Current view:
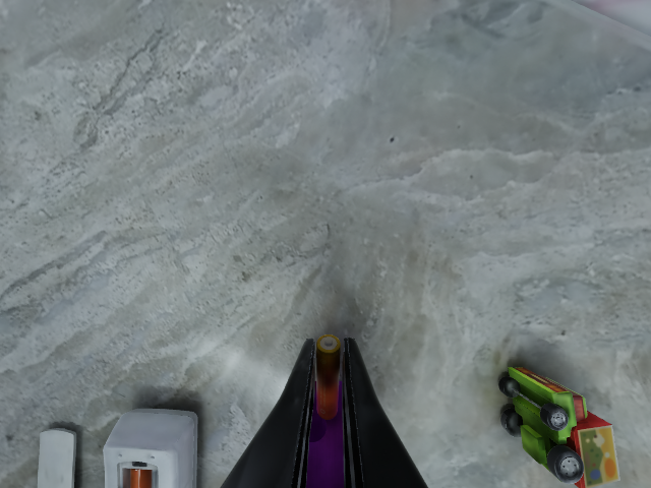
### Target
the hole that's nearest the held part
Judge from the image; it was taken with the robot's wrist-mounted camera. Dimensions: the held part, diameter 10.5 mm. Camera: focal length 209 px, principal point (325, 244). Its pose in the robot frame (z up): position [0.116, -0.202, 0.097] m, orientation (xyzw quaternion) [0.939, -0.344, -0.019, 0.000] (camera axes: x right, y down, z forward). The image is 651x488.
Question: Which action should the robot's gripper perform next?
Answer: Swing the held part's back end 7° further from the camera, pivoting on its leading end. Move the held part 6.8 mm to the left and 6.4 mm nearer to the camera. Then push it straight in.
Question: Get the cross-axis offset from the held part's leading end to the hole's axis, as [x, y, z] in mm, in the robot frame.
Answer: [-5.8, 3.2, 6.5]
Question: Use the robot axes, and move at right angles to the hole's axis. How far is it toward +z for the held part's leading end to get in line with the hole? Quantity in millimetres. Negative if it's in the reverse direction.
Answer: 6.5
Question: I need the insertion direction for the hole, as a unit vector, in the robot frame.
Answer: [-0.65, -0.72, -0.22]
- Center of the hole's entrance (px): (312, 426)
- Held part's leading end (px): (327, 409)
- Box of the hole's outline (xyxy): [299, 412, 326, 442]
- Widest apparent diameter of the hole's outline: 30 px
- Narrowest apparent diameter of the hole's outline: 27 px
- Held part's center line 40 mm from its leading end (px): (328, 348)
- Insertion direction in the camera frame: [-0.02, 0.97, 0.24]
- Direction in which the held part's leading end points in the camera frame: [-0.01, 0.94, 0.35]
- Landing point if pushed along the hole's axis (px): (327, 412)
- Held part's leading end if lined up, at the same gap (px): (312, 422)
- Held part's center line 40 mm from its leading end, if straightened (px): (329, 340)
